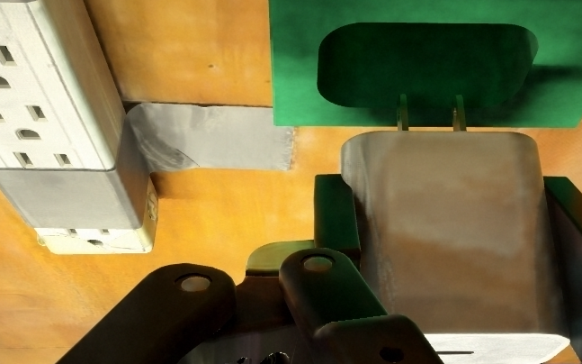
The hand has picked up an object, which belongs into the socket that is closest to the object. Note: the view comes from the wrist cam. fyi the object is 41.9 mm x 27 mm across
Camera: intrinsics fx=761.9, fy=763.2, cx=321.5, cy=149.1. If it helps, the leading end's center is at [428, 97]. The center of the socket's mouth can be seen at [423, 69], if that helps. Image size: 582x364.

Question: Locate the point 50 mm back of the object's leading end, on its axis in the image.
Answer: [448, 313]

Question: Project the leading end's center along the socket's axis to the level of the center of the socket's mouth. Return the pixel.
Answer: [428, 94]

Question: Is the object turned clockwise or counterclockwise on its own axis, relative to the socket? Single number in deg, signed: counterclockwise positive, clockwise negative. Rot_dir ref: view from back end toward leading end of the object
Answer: -0.2

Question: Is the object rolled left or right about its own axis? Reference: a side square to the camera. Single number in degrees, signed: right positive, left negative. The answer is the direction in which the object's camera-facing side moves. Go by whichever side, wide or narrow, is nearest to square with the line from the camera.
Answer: +12.0

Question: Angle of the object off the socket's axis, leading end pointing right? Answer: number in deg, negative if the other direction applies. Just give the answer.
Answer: +0.3

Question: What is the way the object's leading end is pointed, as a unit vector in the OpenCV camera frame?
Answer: [-0.01, -0.88, 0.48]

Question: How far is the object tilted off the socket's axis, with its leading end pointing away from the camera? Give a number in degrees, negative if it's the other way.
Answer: -1.1

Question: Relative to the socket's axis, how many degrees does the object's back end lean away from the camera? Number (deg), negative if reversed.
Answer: +1.1

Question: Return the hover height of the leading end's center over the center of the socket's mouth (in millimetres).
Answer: 1 mm

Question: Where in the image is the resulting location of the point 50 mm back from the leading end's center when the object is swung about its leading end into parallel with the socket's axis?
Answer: [449, 312]

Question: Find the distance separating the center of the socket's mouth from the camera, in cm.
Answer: 16.8 cm

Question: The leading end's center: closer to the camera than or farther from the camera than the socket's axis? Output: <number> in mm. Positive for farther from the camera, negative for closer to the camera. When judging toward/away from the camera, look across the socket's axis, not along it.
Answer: +10

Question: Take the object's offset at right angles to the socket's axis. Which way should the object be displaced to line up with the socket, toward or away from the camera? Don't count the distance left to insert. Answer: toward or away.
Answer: toward
